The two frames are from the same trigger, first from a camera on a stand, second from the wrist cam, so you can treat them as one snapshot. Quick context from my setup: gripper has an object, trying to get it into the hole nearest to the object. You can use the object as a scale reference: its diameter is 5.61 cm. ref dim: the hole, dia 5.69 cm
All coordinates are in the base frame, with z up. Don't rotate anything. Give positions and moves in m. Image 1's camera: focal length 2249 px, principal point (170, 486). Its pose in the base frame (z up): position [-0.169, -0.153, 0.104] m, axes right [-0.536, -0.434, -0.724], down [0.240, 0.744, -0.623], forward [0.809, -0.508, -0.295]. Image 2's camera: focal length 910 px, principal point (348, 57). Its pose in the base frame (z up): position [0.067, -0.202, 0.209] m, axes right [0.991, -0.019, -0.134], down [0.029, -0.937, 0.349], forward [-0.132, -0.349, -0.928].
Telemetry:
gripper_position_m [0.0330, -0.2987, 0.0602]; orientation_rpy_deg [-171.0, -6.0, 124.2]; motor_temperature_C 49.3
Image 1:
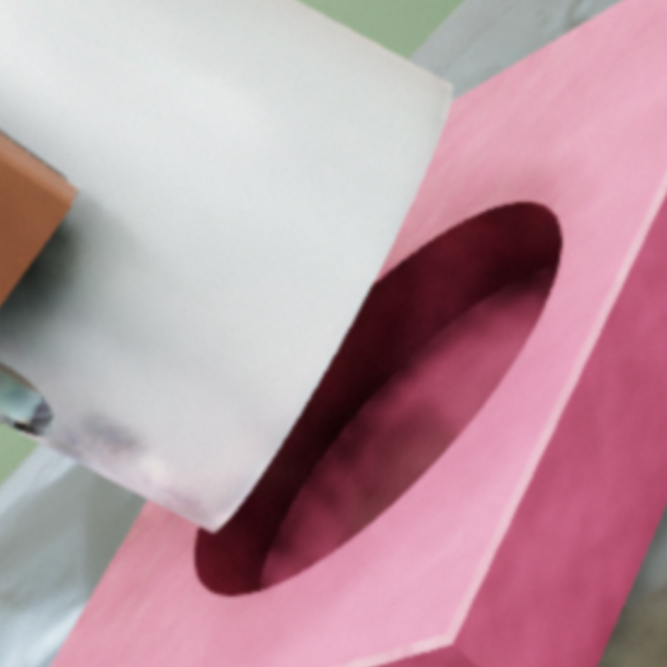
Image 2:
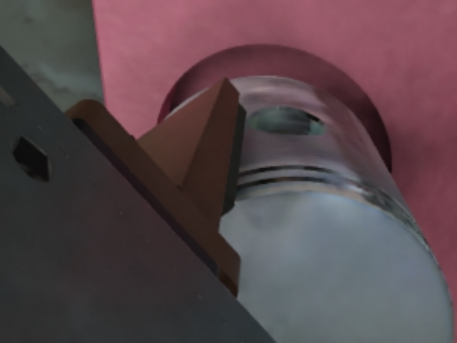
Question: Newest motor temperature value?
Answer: 49.3 C
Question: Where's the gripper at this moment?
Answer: [0.0330, -0.2987, 0.0602]
